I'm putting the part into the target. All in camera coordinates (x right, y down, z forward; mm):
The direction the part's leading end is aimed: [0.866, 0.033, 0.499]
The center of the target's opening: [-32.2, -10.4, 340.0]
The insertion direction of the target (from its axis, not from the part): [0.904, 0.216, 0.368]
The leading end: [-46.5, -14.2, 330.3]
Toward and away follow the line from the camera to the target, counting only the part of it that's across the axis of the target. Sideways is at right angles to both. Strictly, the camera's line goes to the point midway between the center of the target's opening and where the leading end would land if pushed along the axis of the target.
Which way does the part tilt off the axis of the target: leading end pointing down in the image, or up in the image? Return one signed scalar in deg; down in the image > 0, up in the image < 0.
-10
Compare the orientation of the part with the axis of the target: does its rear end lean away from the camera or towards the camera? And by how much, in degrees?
Towards, 9 degrees
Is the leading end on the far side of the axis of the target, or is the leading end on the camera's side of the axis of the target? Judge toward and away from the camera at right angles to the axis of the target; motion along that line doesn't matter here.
Camera's side
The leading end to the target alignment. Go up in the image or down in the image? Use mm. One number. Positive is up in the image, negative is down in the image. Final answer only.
-0.3
